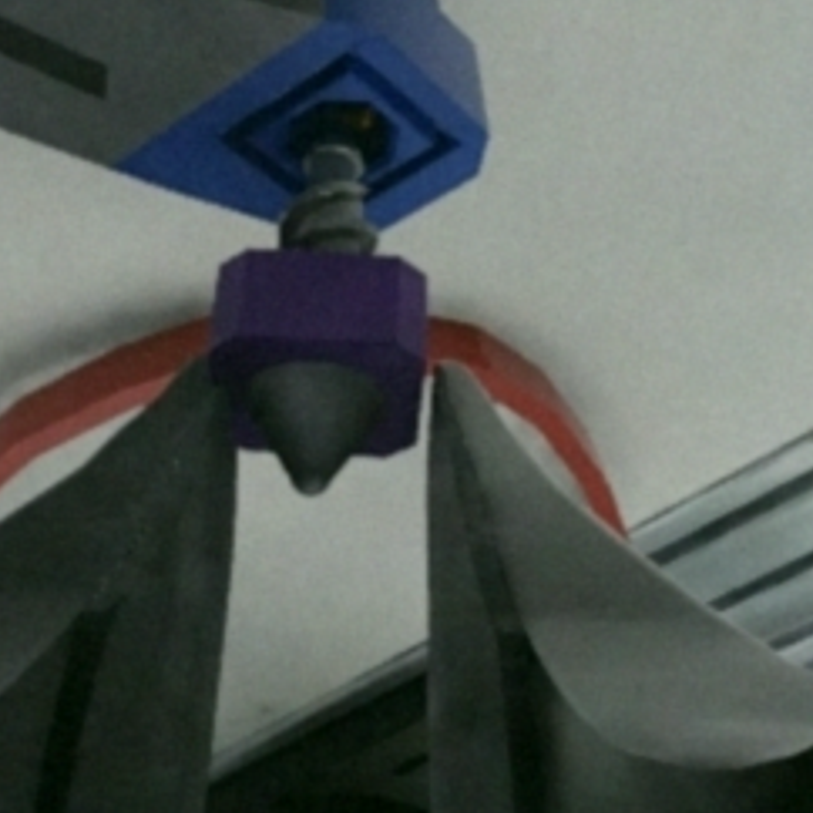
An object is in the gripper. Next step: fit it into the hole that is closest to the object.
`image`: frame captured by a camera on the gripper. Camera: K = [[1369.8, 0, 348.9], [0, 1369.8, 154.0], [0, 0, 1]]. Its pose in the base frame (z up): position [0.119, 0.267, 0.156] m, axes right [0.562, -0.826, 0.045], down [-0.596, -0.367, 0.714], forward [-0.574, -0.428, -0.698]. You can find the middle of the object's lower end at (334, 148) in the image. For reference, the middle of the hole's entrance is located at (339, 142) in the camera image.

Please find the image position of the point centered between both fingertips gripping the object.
(318, 341)
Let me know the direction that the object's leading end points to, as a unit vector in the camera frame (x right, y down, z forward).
[0.05, -0.74, 0.68]
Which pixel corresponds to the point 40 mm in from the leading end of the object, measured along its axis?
(312, 454)
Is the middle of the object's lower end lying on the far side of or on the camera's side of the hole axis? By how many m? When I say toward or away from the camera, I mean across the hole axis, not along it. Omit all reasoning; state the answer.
Far side, 0.0005 m
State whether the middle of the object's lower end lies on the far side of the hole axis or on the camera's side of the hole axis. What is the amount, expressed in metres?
Far side, 0.0005 m
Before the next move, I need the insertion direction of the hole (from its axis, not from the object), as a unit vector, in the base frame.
[0.00, 0.00, -1.00]
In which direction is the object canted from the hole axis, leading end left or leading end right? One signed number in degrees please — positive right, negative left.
5
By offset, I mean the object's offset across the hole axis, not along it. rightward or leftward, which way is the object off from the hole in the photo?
leftward
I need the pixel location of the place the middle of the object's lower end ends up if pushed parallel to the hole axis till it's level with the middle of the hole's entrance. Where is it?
(334, 145)
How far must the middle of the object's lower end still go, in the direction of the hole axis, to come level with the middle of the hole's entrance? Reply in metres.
0.0005 m
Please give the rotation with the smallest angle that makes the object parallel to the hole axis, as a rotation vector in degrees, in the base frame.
[3, 4, 0]
